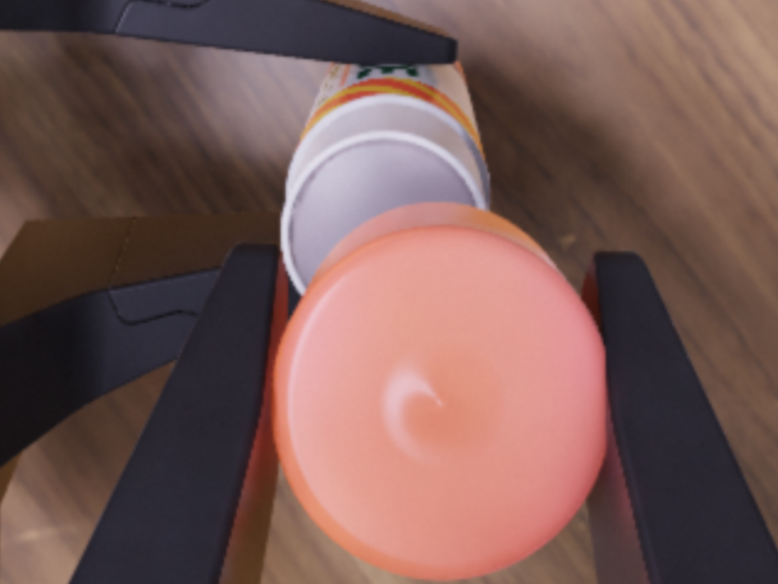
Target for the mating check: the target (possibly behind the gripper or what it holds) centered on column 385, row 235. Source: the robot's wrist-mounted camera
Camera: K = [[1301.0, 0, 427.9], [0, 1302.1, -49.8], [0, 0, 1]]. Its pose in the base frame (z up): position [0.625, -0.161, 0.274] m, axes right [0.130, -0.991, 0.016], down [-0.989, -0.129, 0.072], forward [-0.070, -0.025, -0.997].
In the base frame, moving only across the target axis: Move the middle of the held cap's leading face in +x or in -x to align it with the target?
+x
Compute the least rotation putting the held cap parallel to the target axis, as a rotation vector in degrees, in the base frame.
[2, -11, 0]
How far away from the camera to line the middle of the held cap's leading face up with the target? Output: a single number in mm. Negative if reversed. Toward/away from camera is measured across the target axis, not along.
-2.8
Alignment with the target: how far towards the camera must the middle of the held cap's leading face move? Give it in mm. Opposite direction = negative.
2.8
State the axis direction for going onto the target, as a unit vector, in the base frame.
[0.00, 0.00, -1.00]
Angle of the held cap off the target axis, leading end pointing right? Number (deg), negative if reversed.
0
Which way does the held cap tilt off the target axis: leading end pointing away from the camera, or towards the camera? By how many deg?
Away, 11 degrees
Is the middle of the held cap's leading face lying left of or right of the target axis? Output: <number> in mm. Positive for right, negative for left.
5.5
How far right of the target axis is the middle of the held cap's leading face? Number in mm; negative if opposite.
5.5
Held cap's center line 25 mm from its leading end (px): (442, 403)
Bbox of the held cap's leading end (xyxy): [295, 201, 579, 494]
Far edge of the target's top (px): (385, 338)
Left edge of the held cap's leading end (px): (295, 346)
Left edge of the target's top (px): (279, 235)
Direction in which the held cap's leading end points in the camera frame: [-0.01, 0.12, 0.99]
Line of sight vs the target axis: 16 degrees
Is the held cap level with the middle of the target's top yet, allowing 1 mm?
No
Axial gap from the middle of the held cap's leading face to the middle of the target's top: 27.3 mm
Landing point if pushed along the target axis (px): (432, 258)
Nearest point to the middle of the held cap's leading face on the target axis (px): (380, 317)
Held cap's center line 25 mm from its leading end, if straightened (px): (444, 467)
